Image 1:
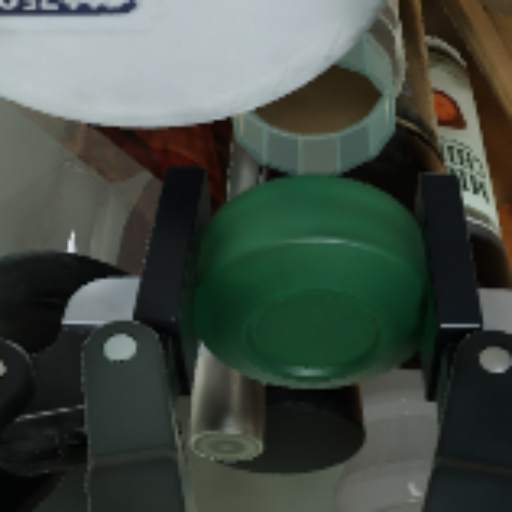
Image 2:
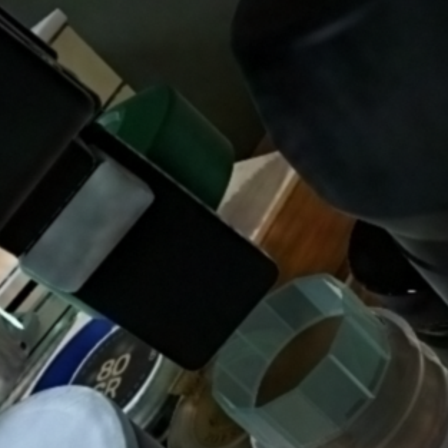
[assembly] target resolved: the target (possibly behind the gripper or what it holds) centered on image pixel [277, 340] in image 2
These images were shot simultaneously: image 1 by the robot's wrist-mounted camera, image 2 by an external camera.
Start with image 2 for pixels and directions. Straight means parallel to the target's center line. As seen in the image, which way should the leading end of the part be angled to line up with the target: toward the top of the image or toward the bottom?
bottom
